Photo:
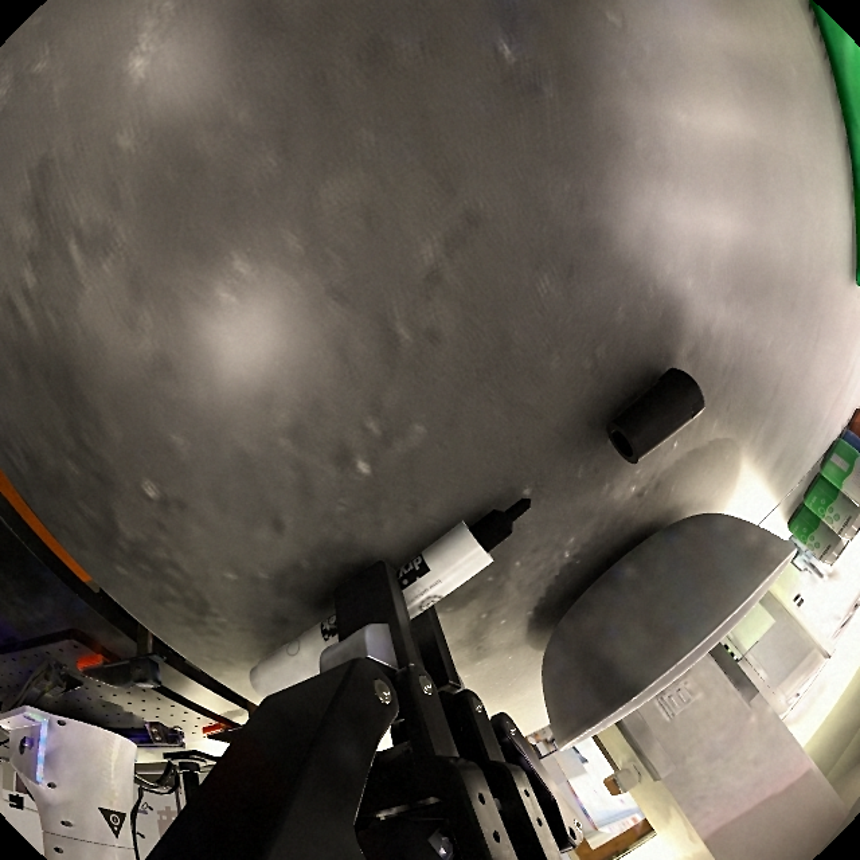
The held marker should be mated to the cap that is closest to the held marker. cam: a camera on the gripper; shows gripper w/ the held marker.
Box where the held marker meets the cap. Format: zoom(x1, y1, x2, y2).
zoom(400, 350, 670, 620)
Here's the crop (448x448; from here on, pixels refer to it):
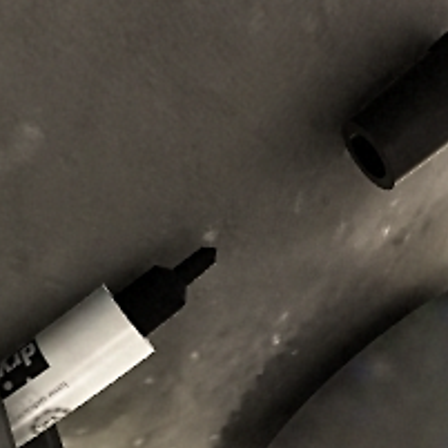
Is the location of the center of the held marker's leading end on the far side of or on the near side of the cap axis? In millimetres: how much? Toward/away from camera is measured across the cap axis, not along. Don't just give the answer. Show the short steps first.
Leading end at [217, 247], cap at [367, 156]
Gap along the axis ≈ 34.2 mm
Pushed straight in, it lands at [356, 146]
Its miss has a component of 3.5 px to the far side
Scale that way ≈ 1.81 px/mm
Offset = 3.5 / 1.81 = 1.9 mm
Answer: 1.9 mm to the far side
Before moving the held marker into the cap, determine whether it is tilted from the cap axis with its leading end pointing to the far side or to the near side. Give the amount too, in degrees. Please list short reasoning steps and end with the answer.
If it were straight, the held marker would be seen about 84° from end-on
It's seen about 83° from end-on
Its back end leans 84 - 83 = 1° to the near side, so its leading end points to the far side
Answer: 1 degree to the far side
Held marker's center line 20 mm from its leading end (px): [133, 314]
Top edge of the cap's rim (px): [351, 133]
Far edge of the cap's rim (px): [360, 161]
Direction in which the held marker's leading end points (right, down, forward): [0.79, -0.61, 0.03]
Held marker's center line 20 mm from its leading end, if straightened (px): [128, 307]
